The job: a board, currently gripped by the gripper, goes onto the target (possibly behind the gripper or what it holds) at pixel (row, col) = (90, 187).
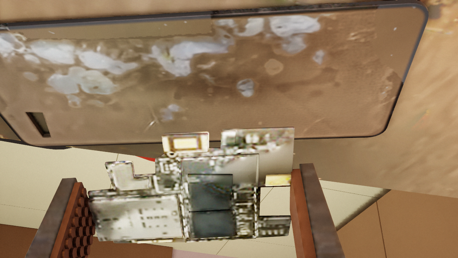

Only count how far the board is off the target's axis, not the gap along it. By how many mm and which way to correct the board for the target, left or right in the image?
3.8 mm left
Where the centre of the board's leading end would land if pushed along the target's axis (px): (197, 92)
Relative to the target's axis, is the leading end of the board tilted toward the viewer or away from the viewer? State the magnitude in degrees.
19.2° away
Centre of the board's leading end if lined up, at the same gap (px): (178, 187)
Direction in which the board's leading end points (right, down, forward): [-0.01, -0.59, 0.81]
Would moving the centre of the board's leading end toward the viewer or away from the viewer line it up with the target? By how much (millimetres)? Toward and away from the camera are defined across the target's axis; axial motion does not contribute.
0.6 mm toward
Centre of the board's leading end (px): (189, 189)
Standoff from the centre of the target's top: 41.5 mm
